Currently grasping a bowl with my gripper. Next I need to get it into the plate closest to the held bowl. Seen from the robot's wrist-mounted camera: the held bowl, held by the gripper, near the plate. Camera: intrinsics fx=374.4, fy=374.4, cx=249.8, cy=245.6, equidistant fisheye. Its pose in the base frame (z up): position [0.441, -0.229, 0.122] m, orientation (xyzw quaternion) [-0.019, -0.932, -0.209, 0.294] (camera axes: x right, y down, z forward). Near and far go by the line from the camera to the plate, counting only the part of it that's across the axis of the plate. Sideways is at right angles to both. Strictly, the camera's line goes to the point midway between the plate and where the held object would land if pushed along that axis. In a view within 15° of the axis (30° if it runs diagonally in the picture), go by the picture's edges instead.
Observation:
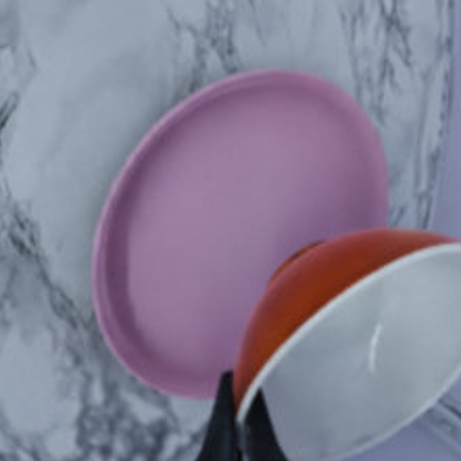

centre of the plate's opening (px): [277, 258]
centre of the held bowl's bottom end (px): [320, 294]
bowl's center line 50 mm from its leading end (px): [378, 370]
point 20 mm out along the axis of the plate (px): [301, 274]
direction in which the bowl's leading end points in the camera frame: [-0.33, -0.50, 0.80]
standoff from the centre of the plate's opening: 40.0 mm
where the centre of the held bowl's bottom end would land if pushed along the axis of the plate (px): [269, 259]
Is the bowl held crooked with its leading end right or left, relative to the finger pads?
left
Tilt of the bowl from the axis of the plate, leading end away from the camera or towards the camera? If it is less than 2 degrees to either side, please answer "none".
away
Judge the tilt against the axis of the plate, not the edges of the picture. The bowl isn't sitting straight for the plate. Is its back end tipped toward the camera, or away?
Toward
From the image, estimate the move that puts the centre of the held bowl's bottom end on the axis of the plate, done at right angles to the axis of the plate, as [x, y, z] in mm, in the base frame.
[-5.5, 0.3, 0.0]
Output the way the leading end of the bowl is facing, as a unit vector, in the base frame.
[-0.24, -0.10, -0.96]
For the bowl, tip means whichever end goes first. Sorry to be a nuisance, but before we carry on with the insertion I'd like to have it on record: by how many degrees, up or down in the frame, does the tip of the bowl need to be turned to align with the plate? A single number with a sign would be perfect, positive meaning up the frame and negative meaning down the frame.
-13°
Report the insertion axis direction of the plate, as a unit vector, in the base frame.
[0.00, 0.00, -1.00]
